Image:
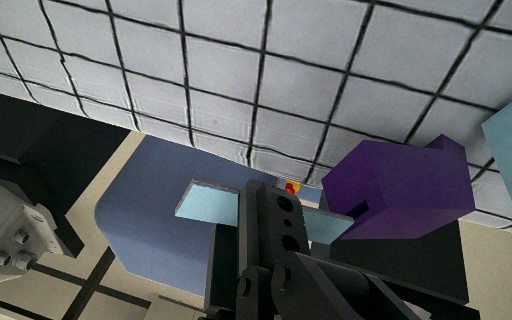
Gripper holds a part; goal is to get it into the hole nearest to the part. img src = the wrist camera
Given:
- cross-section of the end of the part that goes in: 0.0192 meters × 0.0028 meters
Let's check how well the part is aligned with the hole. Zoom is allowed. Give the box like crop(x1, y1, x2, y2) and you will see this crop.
crop(160, 90, 390, 320)
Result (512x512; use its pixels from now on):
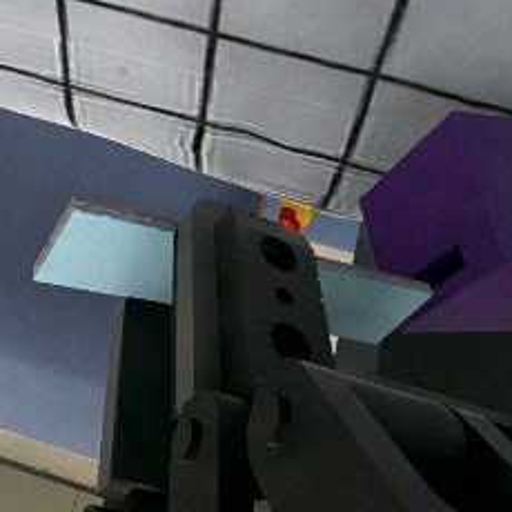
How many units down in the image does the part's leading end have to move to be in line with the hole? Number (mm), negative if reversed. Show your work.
Leading end at (401, 314), hole at (431, 276)
Gap along the axis ≈ 8.9 mm
Pushed straight in, it lands at (436, 314)
Its miss has a component of 38.6 px down in the image
Scale that way ≈ 4.73 px/mm
Offset = 38.6 / 4.73 = 8.2 mm
Answer: -8.2
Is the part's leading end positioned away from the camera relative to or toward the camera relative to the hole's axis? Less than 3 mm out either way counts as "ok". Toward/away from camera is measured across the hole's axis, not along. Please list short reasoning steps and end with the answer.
Leading end at (401, 314), hole at (431, 276)
Gap along the axis ≈ 8.9 mm
Pushed straight in, it lands at (436, 314)
Its miss has a component of 3.3 px toward the camera
Scale that way ≈ 3.08 px/mm
Offset = 3.3 / 3.08 = 1.1 mm
Answer: ok
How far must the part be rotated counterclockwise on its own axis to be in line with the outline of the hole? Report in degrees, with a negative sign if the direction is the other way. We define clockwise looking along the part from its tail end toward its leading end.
-12
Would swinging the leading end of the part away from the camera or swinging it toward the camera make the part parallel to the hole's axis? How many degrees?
toward, 5°
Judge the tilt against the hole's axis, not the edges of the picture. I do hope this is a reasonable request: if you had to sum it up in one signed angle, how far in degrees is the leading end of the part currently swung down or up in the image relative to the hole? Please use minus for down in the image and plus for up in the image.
-10°
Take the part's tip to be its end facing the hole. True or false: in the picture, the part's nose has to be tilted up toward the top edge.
True
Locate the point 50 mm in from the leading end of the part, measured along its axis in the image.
(191, 269)
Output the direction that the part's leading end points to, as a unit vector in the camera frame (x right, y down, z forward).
[0.87, 0.26, 0.43]
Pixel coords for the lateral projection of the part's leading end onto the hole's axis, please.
(397, 275)
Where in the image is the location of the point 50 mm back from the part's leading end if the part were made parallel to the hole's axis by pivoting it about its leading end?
(177, 315)
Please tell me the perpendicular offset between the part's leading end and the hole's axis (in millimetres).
8.2 mm
